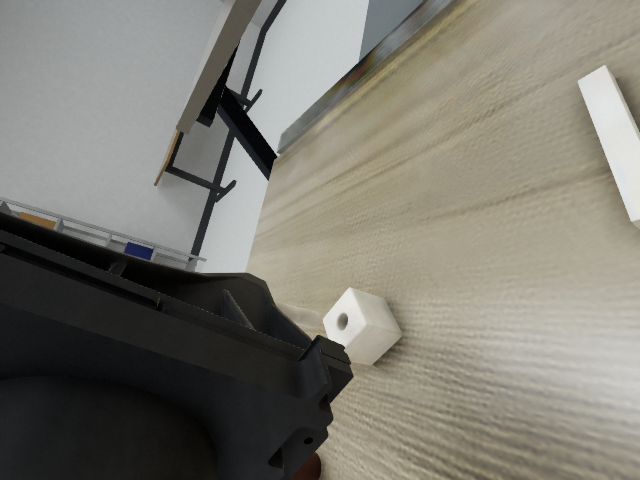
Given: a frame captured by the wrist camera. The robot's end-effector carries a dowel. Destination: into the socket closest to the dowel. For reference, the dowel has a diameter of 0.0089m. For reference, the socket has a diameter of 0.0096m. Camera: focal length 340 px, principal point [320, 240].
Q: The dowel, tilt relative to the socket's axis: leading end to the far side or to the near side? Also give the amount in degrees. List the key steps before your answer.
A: Leading end at [315, 320]
20 mm back along its center line: [287, 313]
If it were straight, that would be at [284, 312]
The difference has a component of 3.3 px to the near side
At about 0.89 px/mm, that's 3.3 / 0.89 = 3.7 mm
Its rear end leans asin(3.7 / 20) = 11° that way, so its leading end points to the far side
Final answer: 11 degrees to the far side
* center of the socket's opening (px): [341, 321]
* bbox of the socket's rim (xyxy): [336, 312, 347, 330]
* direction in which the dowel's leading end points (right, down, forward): [0.70, 0.32, 0.64]
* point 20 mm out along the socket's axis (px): [312, 313]
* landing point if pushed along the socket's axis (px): [337, 325]
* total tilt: 11 degrees
